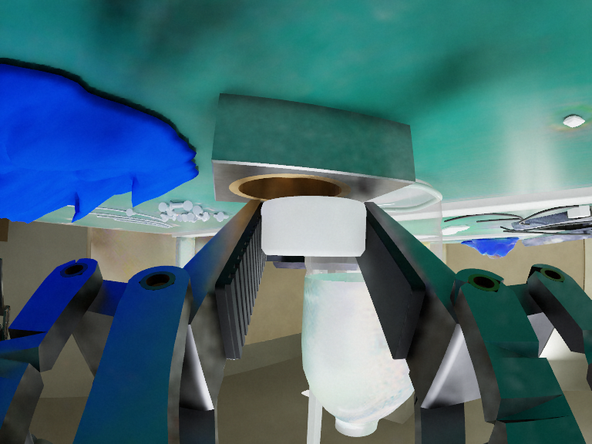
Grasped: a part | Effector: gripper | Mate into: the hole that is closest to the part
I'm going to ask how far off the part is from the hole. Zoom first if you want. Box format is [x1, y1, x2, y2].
[230, 80, 540, 390]
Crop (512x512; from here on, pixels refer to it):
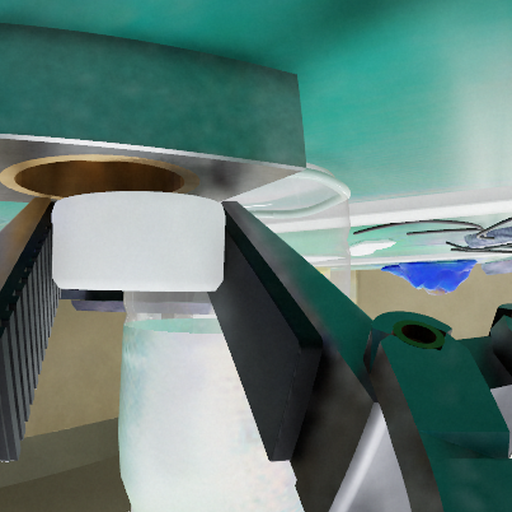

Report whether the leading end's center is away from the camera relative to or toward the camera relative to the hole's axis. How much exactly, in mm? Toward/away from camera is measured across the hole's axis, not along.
Toward, 3 mm

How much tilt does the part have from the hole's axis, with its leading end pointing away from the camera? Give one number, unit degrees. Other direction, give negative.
-1

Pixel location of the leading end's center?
(138, 207)

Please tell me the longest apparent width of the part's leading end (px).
171 px

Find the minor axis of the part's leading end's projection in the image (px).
29 px

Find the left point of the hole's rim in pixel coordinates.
(15, 182)

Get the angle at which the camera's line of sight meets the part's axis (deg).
81°

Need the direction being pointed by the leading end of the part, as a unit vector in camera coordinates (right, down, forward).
[0.02, -0.99, 0.11]

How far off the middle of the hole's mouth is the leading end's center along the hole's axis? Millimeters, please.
6 mm

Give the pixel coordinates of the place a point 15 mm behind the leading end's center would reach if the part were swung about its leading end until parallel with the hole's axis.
(137, 280)

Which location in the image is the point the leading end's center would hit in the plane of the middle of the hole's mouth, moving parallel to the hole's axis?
(138, 181)

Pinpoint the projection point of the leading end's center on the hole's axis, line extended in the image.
(98, 209)

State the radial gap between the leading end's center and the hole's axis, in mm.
9 mm
